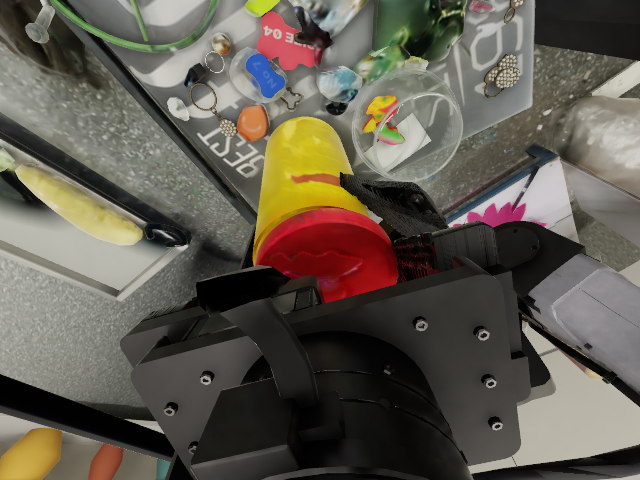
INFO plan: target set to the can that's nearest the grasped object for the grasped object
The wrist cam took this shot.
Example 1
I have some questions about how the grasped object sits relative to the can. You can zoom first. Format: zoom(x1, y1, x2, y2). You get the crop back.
zoom(230, 100, 470, 340)
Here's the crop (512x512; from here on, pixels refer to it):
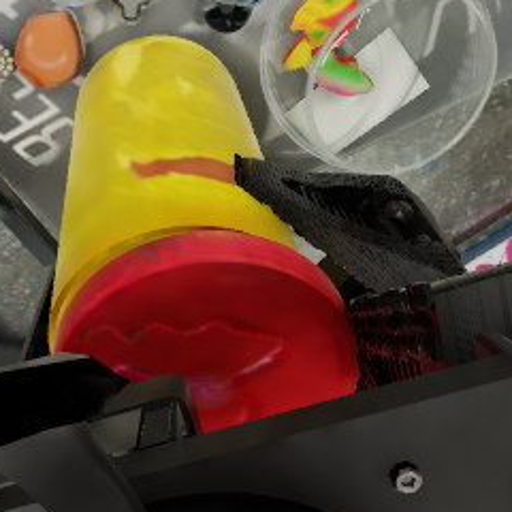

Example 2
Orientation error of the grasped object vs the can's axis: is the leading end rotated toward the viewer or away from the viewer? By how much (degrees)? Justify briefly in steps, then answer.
If it were straight, the grasped object would be seen about 47° from end-on
It's seen about 42° from end-on
Its rear end leans 47 - 42 = 5° toward the viewer, so its leading end points away from the viewer
So: away, 5°

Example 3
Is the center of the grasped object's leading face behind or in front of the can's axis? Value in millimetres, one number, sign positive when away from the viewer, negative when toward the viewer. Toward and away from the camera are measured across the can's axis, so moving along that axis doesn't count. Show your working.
Leading end at (204, 360), can at (186, 339)
Gap along the axis ≈ 8.6 mm
Pushed straight on, it lands at (200, 340)
Its miss has a component of 3.6 px away from the viewer
Scale that way ≈ 2.3 px/mm
Offset = 3.6 / 2.3 = 1.6 mm
So: 1.6
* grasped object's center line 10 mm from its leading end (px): (207, 383)
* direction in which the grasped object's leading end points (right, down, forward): [-0.09, -0.57, 0.81]
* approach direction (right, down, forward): [-0.11, -0.65, 0.75]
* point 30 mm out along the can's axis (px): (197, 417)
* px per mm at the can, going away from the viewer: 2.3
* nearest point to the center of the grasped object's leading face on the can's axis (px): (189, 359)
